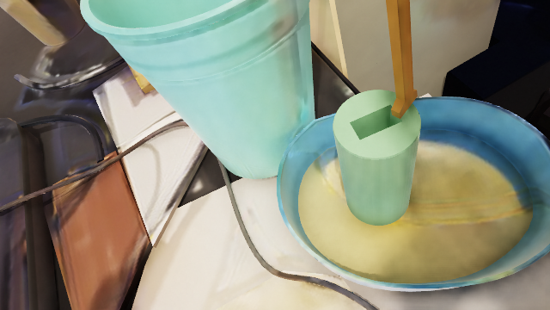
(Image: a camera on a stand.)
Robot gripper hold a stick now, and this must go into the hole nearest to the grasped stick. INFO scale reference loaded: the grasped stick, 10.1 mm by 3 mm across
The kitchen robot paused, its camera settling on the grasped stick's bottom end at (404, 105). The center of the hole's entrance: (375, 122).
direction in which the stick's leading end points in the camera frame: [0.34, 0.50, 0.80]
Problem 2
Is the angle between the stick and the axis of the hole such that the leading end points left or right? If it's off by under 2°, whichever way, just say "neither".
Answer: right
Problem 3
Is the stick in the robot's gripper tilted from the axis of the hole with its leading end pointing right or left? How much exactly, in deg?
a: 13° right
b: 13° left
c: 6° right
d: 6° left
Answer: c
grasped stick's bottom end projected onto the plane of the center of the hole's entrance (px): (404, 110)
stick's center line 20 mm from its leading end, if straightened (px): (408, 59)
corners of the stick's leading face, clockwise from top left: (409, 93), (417, 96), (400, 119), (391, 115)
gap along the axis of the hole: 2.6 mm
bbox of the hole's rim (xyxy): [349, 104, 402, 140]
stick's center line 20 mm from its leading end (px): (401, 61)
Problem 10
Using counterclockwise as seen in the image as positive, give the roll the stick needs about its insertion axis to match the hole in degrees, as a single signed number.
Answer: -29
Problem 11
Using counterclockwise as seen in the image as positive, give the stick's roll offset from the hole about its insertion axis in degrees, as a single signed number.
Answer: 29
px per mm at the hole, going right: 3.2
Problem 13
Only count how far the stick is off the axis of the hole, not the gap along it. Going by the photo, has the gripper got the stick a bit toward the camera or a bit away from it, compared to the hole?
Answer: A bit away from the camera, 4.5 mm.
